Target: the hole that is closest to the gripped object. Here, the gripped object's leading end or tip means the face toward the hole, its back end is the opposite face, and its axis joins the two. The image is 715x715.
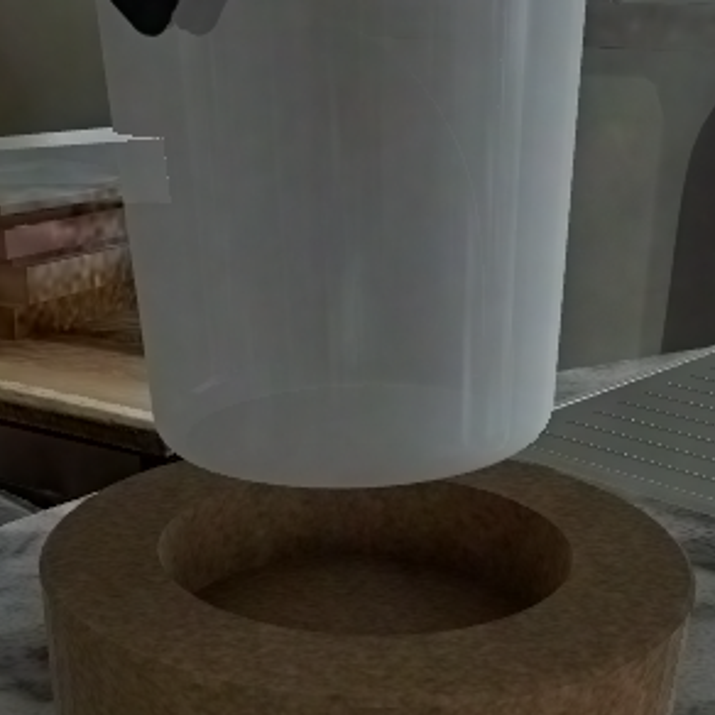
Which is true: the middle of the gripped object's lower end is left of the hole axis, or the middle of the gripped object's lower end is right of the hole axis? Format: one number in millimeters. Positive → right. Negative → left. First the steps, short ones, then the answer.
Leading end at [353, 431], hole at [365, 543]
Gap along the axis ≈ 14.7 mm
Pushed straight in, it lands at [349, 552]
Its miss has a component of 16.3 px left
Scale that way ≈ 8.27 px/mm
Offset = 16.3 / 8.27 = 2.0 mm
=> -2.0
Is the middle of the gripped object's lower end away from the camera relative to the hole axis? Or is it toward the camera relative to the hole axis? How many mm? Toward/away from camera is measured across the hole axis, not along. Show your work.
Leading end at [353, 431], hole at [365, 543]
Gap along the axis ≈ 14.7 mm
Pushed straight in, it lands at [349, 552]
Its miss has a component of 9.4 px toward the camera
Scale that way ≈ 3.22 px/mm
Offset = 9.4 / 3.22 = 2.9 mm
=> Toward, 2.9 mm
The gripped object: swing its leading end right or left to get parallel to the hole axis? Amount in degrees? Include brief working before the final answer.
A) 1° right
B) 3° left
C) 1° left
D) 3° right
Leading end at [353, 431]
30 mm back along its center line: [347, 134]
If it were straight, that would be at [363, 135]
The difference has a component of 16.0 px left
At about 9.94 px/mm, that's 16.0 / 9.94 = 1.6 mm
Its back end leans asin(1.6 / 30) = 3° that way, so its leading end points right
=> B
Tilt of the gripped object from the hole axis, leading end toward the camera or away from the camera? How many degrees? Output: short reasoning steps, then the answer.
If it were straight, the gripped object would be seen about 73° from end-on
It's seen about 73° from end-on
Its back end leans 73 - 73 = 0°
=> 0°
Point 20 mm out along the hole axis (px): [372, 376]
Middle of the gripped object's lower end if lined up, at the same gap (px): [370, 423]
